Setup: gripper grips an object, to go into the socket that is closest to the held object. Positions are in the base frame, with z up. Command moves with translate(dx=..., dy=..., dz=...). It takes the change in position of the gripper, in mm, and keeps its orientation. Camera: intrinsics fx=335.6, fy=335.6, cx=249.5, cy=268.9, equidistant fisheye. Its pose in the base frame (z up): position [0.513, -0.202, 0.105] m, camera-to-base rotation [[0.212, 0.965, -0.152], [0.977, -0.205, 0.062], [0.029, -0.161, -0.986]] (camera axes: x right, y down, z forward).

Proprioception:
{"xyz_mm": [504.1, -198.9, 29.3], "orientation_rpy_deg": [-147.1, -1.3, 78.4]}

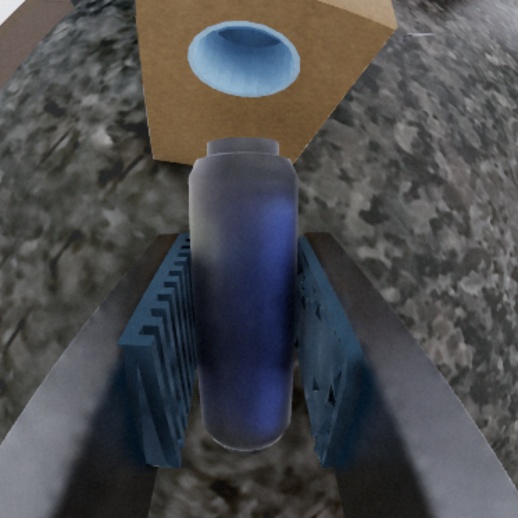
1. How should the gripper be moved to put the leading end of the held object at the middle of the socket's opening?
translate(dx=-21.3, dy=4.5, dz=0.6)
